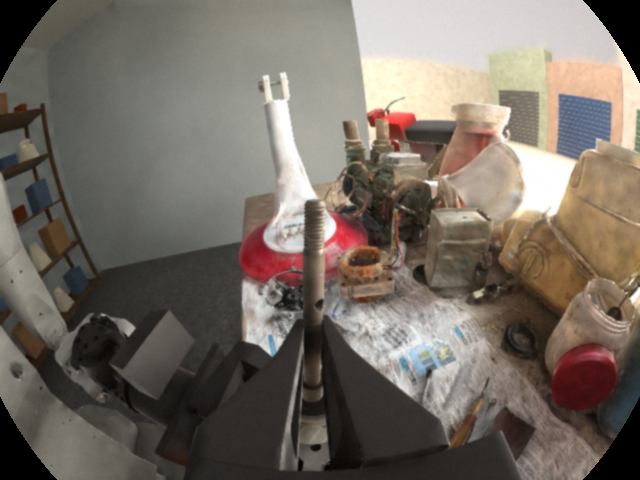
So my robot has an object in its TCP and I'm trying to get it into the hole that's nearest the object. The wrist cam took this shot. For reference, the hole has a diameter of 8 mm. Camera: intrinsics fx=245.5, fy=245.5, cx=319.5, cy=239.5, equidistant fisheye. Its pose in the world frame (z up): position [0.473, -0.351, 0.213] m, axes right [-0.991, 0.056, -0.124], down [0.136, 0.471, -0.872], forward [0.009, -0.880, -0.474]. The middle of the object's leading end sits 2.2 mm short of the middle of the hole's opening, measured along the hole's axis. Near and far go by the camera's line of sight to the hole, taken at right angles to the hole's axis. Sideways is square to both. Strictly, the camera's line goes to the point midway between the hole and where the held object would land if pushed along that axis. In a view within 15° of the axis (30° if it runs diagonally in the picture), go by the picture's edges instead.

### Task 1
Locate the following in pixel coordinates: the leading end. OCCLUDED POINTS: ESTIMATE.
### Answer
(311, 441)
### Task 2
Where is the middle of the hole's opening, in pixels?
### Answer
(315, 446)
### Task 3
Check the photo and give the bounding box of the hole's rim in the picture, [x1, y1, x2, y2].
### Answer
[310, 441, 321, 451]
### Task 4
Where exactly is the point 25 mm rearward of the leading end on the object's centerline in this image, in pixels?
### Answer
(311, 426)
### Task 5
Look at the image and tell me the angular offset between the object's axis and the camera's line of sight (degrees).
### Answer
25
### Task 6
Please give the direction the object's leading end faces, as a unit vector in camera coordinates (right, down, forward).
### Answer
[-0.03, 0.95, 0.30]
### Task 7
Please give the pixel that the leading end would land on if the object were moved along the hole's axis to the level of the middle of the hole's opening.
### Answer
(312, 441)
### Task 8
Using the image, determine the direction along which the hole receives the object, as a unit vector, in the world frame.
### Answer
[0.00, 0.00, -1.00]
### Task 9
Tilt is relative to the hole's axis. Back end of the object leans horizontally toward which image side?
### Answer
Right
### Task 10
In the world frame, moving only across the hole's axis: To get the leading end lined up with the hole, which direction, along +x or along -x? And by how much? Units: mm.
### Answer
2.5 mm -x
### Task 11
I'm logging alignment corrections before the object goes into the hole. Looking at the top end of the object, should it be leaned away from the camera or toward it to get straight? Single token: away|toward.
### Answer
toward
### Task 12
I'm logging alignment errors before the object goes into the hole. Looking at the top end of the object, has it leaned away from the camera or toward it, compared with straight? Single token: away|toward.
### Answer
away
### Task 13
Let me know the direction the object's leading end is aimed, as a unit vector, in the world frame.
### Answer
[0.16, 0.18, -0.97]
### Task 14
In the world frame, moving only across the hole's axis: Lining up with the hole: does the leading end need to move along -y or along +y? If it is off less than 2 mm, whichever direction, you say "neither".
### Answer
+y
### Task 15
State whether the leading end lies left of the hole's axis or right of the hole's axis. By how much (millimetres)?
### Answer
0.2 mm left
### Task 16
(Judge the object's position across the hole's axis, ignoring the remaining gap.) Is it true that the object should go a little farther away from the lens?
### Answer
No
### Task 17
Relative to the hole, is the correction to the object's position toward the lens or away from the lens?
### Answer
Toward the lens
